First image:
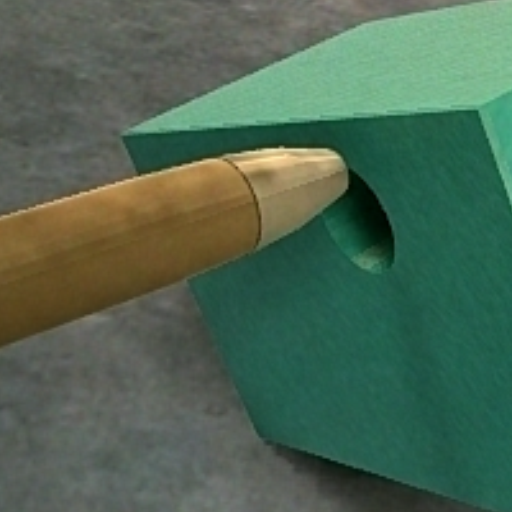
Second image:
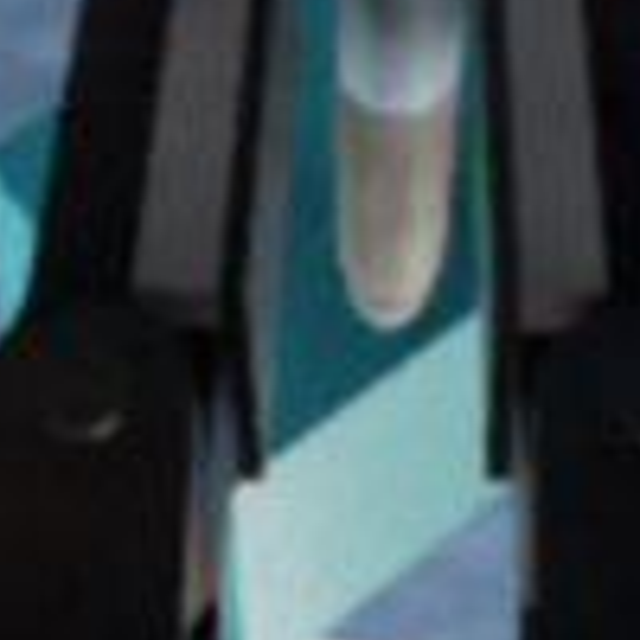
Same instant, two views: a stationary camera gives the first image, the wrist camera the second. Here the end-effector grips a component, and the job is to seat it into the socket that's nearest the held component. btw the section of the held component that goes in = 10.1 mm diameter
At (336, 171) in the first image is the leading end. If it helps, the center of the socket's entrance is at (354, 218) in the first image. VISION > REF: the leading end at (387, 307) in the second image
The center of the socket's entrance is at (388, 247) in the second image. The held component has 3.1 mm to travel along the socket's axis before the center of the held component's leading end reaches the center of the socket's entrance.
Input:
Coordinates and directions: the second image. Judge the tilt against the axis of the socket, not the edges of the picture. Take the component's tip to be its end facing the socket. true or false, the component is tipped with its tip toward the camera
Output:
false
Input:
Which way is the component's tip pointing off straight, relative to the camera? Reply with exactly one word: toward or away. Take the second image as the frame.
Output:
away
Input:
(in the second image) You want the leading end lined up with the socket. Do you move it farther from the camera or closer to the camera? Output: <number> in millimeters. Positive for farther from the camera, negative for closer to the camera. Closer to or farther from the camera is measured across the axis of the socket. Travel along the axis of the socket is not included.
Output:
9.0
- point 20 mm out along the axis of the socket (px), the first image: (199, 304)
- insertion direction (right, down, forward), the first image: [0.70, -0.46, 0.55]
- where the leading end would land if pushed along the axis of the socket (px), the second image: (387, 324)
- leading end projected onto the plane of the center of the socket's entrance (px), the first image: (359, 159)
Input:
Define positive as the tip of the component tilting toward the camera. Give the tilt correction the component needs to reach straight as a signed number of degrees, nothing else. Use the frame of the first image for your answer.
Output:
9
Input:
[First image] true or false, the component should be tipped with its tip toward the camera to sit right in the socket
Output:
true
